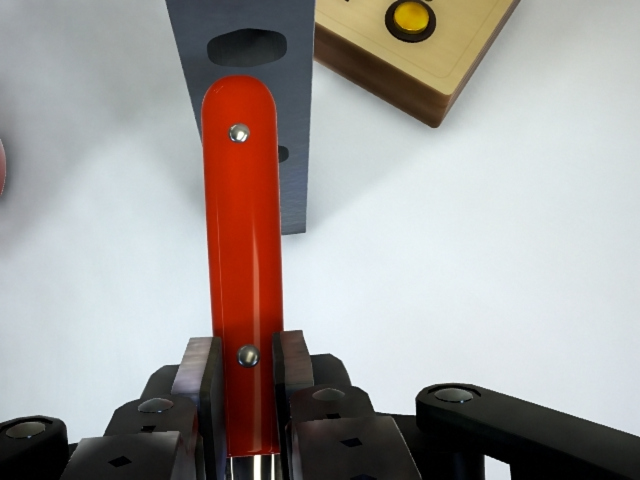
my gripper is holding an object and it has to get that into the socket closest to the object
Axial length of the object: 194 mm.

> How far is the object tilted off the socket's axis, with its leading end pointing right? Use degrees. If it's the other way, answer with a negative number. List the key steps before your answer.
Leading end at (237, 77)
50 mm back along its center line: (246, 280)
If it were straight, that would be at (259, 275)
The difference has a component of 14.0 px left
At about 4.59 px/mm, that's 14.0 / 4.59 = 3.1 mm
Its rear end leans asin(3.1 / 50) = 4° that way, so its leading end points right
Final answer: +4

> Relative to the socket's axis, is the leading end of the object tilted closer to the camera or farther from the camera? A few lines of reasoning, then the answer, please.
If it were straight, the object would be seen about 57° from end-on
It's seen about 61° from end-on
Its rear end leans 61 - 57 = 4° farther from the camera, so its leading end points closer to the camera
Final answer: closer

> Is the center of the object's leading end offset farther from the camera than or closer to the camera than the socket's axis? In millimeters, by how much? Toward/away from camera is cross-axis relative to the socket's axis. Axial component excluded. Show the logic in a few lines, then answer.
Leading end at (237, 77), socket at (247, 48)
Gap along the axis ≈ 12.0 mm
Pushed straight in, it lands at (232, 35)
Its miss has a component of 14.4 px closer to the camera
Scale that way ≈ 2.39 px/mm
Offset = 14.4 / 2.39 = 6.0 mm
Final answer: closer, 6.0 mm

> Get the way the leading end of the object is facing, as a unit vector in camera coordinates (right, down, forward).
[-0.07, -0.96, 0.28]
